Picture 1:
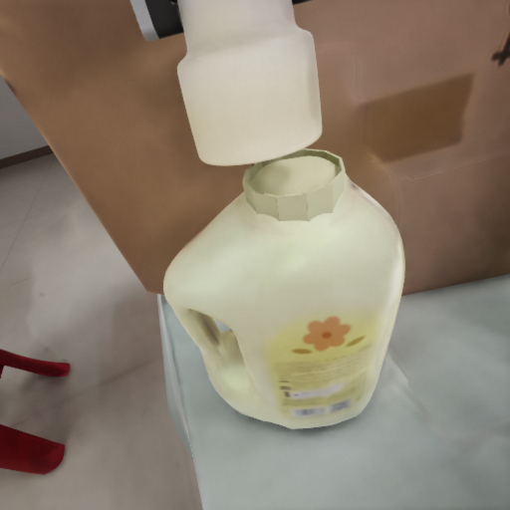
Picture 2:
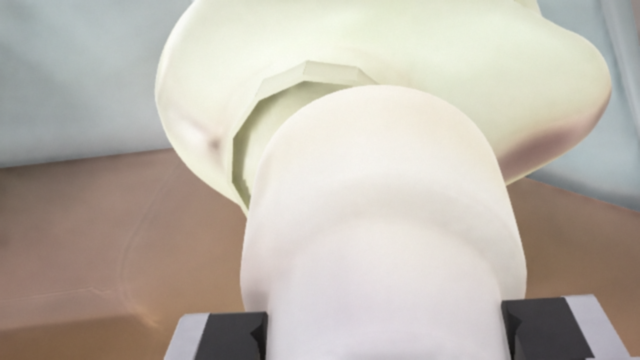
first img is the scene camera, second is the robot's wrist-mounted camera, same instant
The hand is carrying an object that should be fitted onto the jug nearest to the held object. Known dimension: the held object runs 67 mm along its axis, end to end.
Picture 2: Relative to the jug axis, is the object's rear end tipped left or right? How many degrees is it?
right, 1°
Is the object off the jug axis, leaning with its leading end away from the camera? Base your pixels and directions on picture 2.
no
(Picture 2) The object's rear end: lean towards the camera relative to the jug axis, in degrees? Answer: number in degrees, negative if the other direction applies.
-6
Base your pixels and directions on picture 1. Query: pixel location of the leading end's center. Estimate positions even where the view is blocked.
(259, 144)
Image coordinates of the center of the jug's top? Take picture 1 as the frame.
(291, 169)
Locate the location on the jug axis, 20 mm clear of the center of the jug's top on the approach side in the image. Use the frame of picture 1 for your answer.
(287, 129)
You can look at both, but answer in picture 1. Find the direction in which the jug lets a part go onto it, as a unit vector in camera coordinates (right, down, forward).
[0.18, 0.73, 0.66]
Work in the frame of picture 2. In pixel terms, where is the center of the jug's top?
(321, 169)
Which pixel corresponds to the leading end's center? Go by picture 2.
(375, 194)
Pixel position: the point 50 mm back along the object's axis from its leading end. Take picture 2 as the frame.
(384, 351)
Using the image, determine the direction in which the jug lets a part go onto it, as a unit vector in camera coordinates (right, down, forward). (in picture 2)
[0.06, -0.43, 0.90]
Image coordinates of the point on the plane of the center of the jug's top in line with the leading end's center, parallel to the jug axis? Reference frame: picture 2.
(374, 168)
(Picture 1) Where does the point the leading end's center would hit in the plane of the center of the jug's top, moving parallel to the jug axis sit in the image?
(264, 174)
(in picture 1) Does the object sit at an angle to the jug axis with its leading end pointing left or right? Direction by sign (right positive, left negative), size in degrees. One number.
1
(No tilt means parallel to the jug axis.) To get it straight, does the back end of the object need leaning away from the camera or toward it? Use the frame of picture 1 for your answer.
Toward the camera
